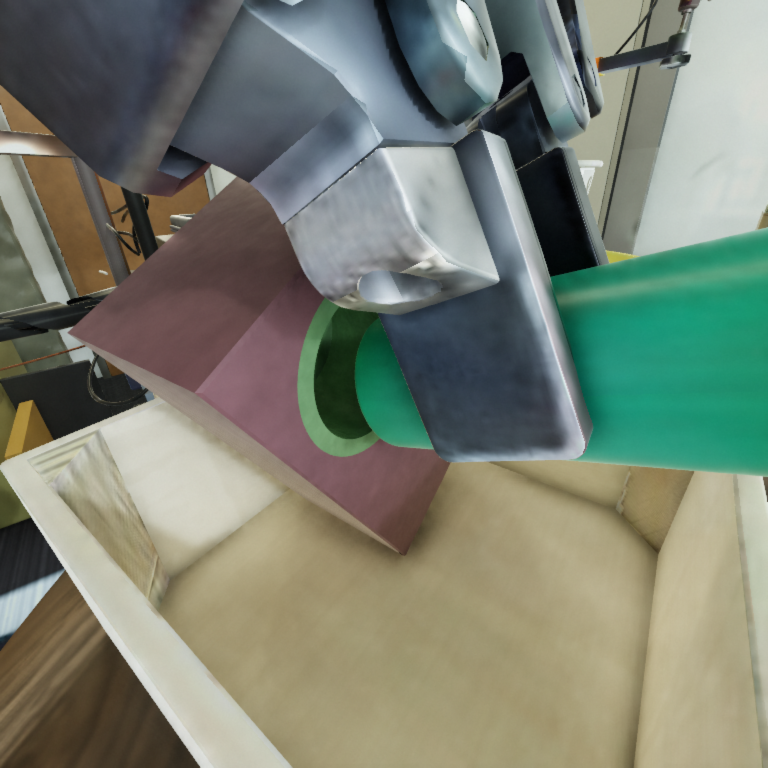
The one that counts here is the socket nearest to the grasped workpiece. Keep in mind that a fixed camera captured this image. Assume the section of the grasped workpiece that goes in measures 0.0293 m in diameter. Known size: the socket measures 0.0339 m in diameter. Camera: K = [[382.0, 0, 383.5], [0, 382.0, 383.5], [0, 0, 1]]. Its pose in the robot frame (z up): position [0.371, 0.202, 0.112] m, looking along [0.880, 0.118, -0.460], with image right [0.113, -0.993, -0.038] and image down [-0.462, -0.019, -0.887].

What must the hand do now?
Tilt the grasped workpiece's rear end 17° toward the bottom of the picture and 10° away from the viewer, pivoting on its leading end. Shift the grasped workpiece 1.7 mm toward the top of the picture and 5.0 mm toward the viewer. Then slide it straight in.

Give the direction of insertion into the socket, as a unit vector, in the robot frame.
[0.49, 0.87, 0.00]

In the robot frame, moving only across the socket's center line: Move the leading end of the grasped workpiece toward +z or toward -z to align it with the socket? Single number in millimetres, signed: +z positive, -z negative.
4.0

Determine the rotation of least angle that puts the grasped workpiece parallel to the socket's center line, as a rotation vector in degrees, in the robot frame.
[17, -10, 0]

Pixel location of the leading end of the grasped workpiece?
(399,379)

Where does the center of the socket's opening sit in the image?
(370,363)

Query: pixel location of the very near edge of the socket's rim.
(317,347)

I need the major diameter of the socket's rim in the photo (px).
160

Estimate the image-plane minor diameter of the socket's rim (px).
93

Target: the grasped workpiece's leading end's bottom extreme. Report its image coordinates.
(395,446)

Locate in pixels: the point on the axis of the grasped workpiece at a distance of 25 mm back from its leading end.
(509,369)

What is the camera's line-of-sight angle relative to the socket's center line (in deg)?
55

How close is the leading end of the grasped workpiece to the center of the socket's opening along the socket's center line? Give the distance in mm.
5.0 mm

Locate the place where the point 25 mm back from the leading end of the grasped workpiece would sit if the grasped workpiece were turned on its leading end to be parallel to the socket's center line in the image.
(512,412)

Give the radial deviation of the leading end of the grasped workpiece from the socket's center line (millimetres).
5.3
